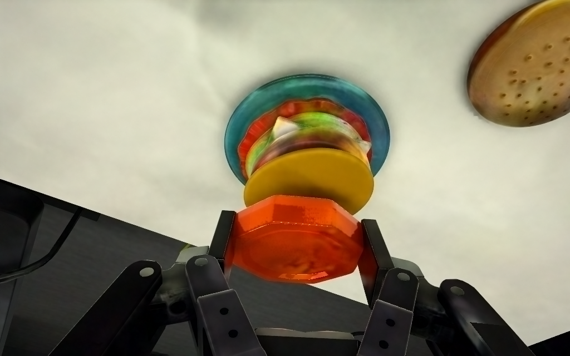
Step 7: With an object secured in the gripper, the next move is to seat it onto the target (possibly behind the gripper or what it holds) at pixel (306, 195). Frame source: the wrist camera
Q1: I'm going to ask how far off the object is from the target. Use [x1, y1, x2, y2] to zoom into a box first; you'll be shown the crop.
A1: [170, 56, 470, 356]
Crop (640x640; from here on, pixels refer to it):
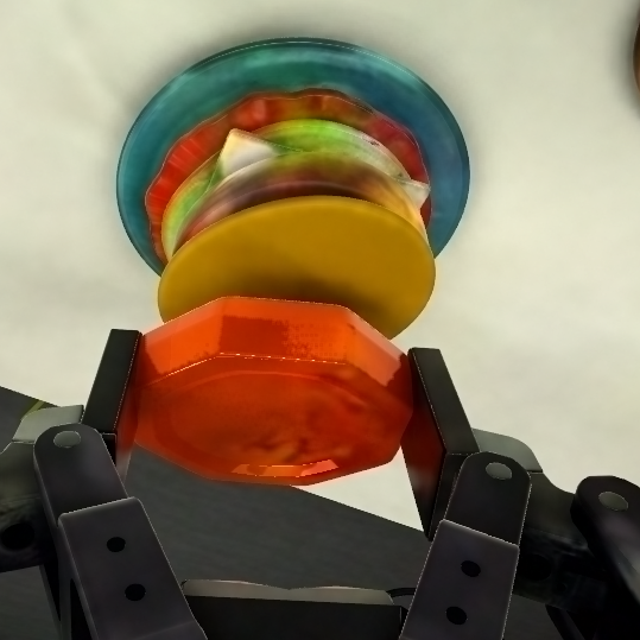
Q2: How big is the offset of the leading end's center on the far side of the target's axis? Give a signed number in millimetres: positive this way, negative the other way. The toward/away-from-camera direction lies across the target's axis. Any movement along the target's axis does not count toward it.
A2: 4.0
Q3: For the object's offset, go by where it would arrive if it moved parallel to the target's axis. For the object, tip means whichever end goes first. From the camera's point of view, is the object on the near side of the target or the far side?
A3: The far side.
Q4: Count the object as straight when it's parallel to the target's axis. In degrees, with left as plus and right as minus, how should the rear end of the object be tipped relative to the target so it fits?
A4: -2.2°
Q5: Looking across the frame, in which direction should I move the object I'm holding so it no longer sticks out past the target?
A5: To the right.
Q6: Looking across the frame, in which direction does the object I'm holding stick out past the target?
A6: To the left.
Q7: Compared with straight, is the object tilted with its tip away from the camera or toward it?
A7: It's tilted with its tip toward the camera.
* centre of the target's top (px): x=292, y=296
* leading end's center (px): x=270, y=372
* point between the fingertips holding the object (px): x=272, y=365
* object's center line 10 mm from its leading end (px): x=269, y=410
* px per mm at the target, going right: 4.0
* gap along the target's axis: 21.0 mm
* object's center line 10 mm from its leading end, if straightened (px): x=270, y=407
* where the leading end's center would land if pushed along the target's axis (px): x=269, y=307
